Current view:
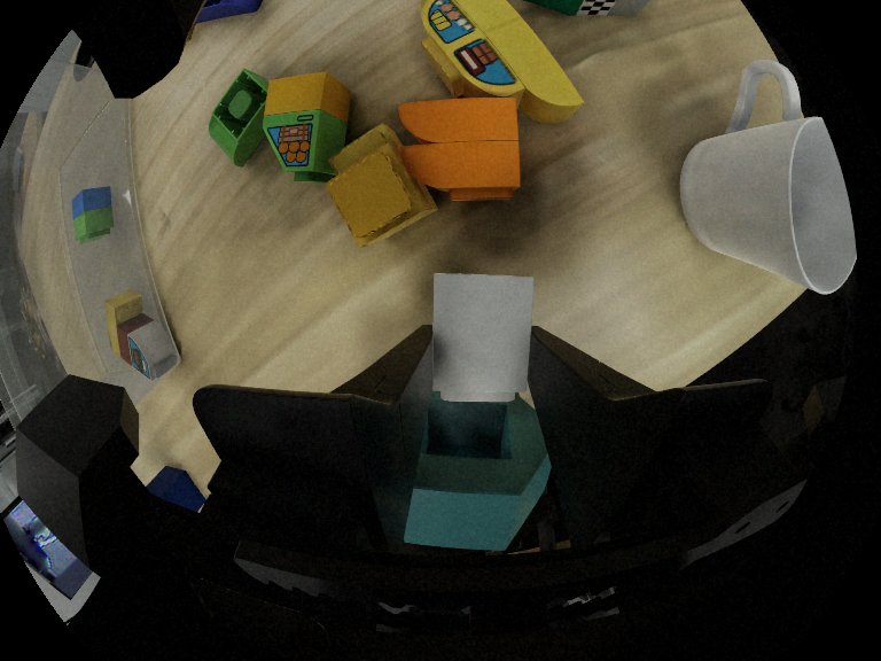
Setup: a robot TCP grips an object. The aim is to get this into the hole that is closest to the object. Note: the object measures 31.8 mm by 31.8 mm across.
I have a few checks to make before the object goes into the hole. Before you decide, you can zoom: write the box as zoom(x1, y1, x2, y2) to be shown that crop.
zoom(280, 270, 570, 560)
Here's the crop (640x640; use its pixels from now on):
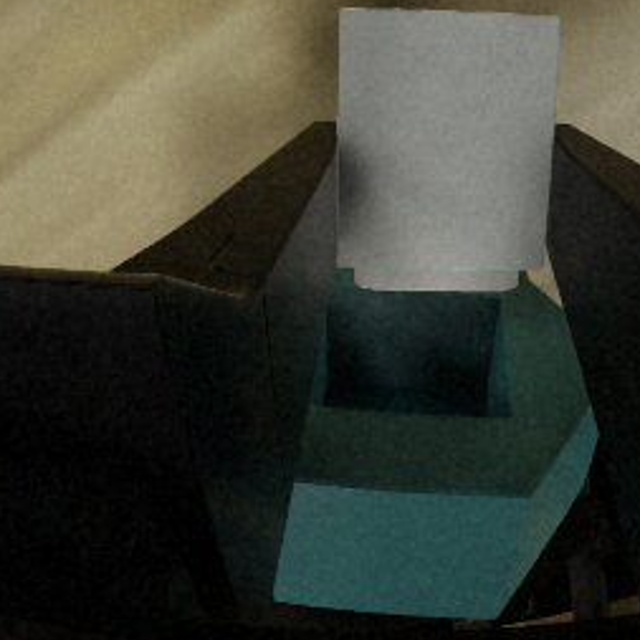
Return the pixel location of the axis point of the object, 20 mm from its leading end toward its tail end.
x=437, y=149
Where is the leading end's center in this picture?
x=432, y=262
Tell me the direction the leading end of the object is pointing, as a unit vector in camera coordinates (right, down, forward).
[-0.02, 0.98, 0.18]
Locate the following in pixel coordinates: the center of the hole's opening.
x=408, y=346
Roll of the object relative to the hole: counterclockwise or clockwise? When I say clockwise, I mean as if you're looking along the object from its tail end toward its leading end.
counterclockwise
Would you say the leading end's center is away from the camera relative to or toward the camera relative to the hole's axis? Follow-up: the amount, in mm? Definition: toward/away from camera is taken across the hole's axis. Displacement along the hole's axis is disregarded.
3.8 mm away
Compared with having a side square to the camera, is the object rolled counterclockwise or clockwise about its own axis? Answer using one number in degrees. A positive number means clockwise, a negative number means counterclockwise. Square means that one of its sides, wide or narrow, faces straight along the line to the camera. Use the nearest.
-5
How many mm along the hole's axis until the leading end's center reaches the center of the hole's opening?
15.9 mm
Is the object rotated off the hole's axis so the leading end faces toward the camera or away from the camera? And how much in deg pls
11° toward
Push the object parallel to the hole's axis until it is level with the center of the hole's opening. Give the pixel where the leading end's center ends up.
x=426, y=335
